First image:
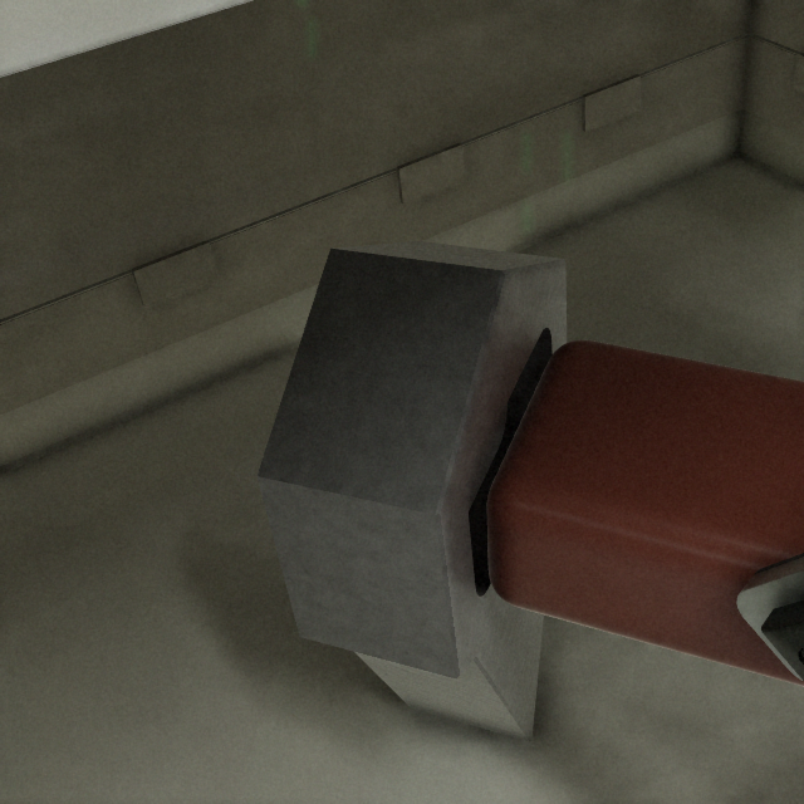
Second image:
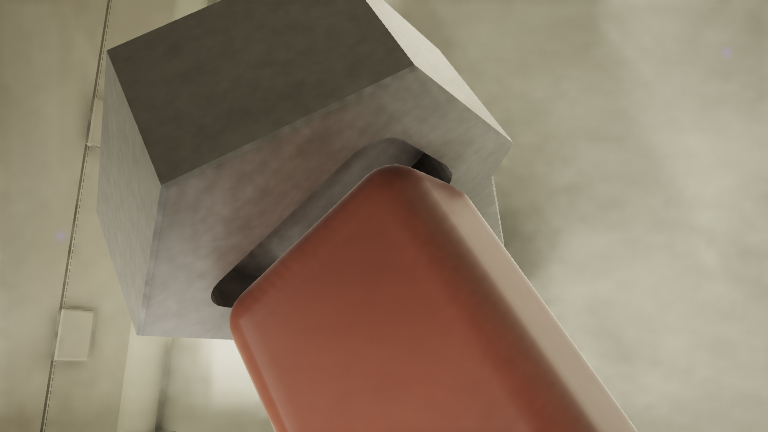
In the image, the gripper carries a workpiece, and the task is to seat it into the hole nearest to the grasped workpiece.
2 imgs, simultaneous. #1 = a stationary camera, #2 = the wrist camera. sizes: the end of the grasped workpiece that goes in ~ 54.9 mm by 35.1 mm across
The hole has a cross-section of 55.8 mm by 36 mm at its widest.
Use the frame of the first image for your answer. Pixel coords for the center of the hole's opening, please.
(515, 457)

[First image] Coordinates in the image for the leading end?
(519, 461)

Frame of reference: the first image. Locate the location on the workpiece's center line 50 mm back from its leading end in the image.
(764, 518)

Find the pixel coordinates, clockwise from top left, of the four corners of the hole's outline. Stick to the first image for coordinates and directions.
(551, 312), (554, 435), (478, 613), (465, 487)

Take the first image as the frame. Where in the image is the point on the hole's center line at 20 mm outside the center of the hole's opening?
(609, 475)

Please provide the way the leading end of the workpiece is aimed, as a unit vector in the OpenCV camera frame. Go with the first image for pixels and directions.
[-0.93, -0.20, 0.32]

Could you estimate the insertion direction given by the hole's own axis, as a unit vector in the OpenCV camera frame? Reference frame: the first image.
[-0.92, -0.17, 0.35]

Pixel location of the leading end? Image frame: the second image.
(337, 241)

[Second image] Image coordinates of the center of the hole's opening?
(335, 236)

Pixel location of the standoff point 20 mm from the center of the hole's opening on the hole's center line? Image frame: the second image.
(376, 310)

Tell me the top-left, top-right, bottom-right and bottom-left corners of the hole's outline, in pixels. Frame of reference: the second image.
(195, 304), (380, 127), (463, 175), (302, 315)

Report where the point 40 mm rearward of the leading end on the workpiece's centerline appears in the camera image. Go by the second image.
(430, 399)

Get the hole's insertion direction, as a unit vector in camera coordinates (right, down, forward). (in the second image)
[-0.46, -0.75, 0.48]

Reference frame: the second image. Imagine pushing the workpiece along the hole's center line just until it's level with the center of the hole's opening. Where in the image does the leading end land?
(335, 238)

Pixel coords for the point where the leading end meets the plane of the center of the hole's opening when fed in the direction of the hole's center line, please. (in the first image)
(515, 460)

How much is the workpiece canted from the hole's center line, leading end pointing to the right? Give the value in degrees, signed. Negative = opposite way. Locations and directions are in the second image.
-1

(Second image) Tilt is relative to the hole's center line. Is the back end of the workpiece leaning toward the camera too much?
No

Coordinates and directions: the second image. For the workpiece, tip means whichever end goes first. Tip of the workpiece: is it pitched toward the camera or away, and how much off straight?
Toward, 3°

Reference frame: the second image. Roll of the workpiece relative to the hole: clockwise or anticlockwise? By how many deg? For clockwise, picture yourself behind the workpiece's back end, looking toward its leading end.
Anticlockwise, 1°
